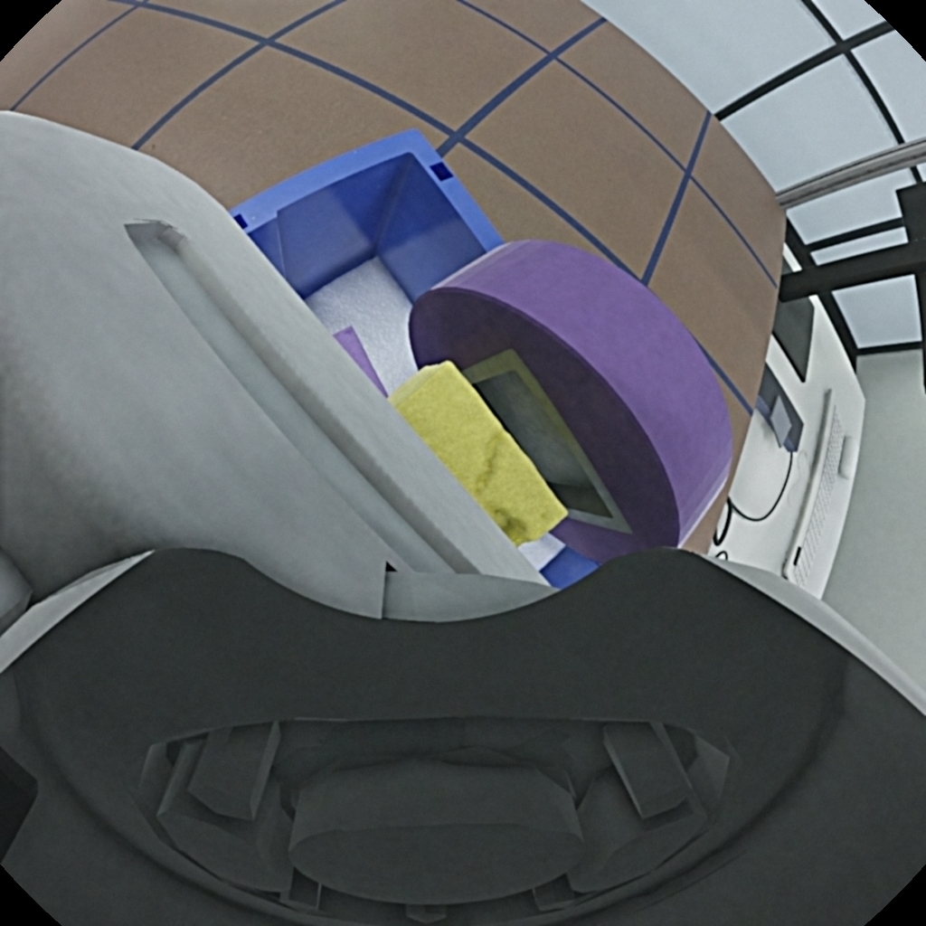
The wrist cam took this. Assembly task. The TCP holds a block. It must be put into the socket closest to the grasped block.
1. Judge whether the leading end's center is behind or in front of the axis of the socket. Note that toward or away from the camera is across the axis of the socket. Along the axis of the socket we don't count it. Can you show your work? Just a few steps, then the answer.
Leading end at [489, 428], socket at [524, 448]
Gap along the axis ≈ 11.7 mm
Pushed straight in, it lands at [512, 408]
Its miss has a component of 18.5 px toward the viewer
Scale that way ≈ 1.0 px/mm
Offset = 18.5 / 1.0 = 18.5 mm
So: In front

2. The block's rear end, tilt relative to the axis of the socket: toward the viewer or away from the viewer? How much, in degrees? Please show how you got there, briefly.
If it were straight, the block would be seen about 70° from end-on
It's seen about 83° from end-on
Its rear end leans 83 - 70 = 13° away from the viewer, so its leading end points toward the viewer
So: Away, 13°

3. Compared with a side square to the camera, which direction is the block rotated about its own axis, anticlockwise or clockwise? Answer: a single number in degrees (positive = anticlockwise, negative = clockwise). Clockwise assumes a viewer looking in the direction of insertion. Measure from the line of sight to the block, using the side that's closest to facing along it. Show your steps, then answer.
Across its leading end, its midline runs from [435, 362] to [537, 488]
Square to the camera, that would run from [434, 365] to [543, 491]
So it's rolled about 15° clockwise
So: -15

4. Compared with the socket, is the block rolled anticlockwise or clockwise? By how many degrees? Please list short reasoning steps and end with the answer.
Across its leading end, its midline runs from [435, 362] to [537, 488]
Matched to the socket, that would run from [435, 362] to [538, 488]
So it's rolled about 2° clockwise
So: Clockwise, 2°
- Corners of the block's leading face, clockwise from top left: [425, 364], [451, 358], [572, 512], [512, 471]
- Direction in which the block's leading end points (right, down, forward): [0.76, -0.65, 0.03]
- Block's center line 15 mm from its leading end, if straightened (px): [458, 455]
